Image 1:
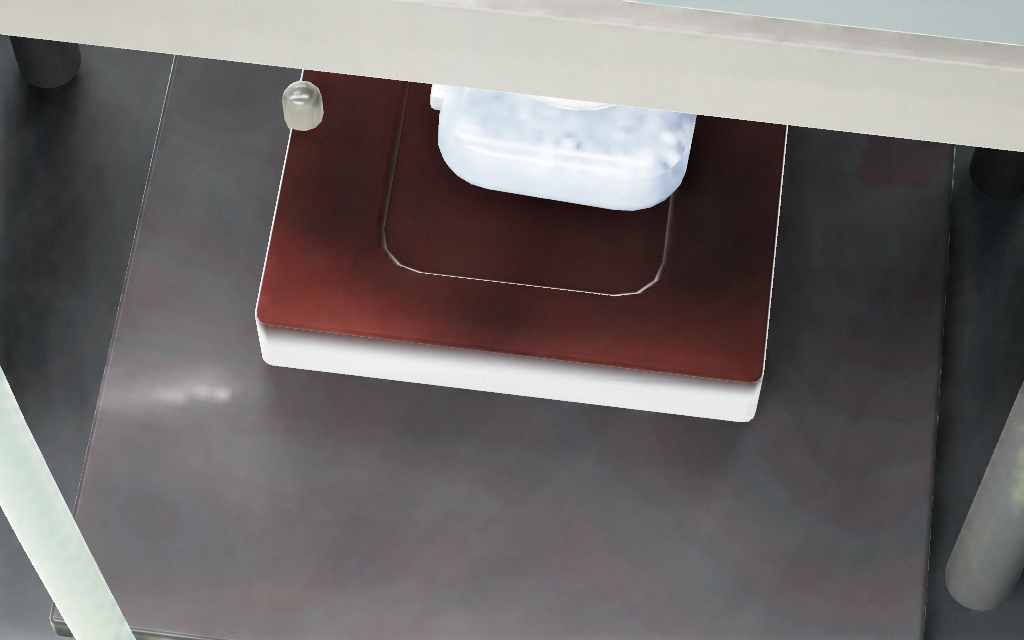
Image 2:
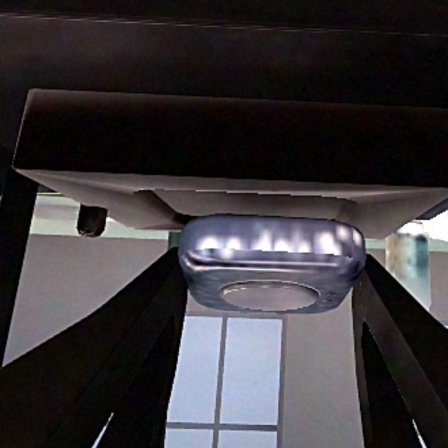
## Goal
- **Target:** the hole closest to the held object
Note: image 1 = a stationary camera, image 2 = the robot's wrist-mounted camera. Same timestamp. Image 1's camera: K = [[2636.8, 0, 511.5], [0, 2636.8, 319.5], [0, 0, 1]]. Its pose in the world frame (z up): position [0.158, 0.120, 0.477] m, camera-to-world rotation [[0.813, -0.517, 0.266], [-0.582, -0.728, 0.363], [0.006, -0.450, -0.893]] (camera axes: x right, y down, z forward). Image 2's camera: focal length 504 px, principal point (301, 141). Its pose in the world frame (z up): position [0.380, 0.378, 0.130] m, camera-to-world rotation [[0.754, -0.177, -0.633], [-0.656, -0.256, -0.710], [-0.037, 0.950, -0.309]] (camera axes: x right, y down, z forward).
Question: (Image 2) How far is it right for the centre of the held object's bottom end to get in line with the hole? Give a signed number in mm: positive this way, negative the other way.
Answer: -5.4
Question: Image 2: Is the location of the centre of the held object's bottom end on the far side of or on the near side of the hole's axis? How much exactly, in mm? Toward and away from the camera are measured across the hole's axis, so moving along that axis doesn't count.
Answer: near side, 3.1 mm
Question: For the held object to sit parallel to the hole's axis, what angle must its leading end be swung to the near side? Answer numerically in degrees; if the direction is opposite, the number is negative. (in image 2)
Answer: 13.6
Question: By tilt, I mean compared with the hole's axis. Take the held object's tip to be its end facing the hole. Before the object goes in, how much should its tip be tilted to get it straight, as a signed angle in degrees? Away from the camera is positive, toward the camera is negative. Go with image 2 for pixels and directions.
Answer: -13.6°
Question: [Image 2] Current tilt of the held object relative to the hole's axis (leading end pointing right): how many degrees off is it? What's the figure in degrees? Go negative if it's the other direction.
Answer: 0.1
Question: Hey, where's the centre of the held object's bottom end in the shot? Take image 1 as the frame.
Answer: (574, 104)
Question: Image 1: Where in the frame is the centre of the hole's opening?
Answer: (537, 143)
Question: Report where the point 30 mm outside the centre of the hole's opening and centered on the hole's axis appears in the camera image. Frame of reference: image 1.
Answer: (540, 42)
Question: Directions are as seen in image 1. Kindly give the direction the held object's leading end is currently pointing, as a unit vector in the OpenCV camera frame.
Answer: [-0.05, 0.64, 0.76]
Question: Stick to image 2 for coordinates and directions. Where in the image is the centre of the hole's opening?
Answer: (251, 215)
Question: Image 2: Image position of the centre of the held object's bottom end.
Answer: (271, 250)
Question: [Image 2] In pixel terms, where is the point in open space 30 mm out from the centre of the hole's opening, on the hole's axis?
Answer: (242, 346)
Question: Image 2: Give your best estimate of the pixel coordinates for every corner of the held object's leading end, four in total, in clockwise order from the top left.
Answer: (179, 207), (371, 218), (337, 280), (196, 274)
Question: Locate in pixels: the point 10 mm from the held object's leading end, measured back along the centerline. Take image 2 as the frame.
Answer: (269, 293)
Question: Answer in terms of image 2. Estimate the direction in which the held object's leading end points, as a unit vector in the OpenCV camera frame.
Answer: [0.02, -0.85, 0.52]
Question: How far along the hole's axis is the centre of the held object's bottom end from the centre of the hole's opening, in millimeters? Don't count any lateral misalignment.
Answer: 8.6 mm
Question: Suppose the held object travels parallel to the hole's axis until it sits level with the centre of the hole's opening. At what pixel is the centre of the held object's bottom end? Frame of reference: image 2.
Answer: (273, 214)
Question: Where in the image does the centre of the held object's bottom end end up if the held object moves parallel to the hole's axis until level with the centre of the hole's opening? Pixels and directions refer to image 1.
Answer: (573, 132)
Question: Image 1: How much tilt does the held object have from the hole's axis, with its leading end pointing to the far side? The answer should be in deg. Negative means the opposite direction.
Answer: -13.5
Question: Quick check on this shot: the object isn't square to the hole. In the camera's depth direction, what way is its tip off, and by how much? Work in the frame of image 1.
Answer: Toward the camera, 13.5°
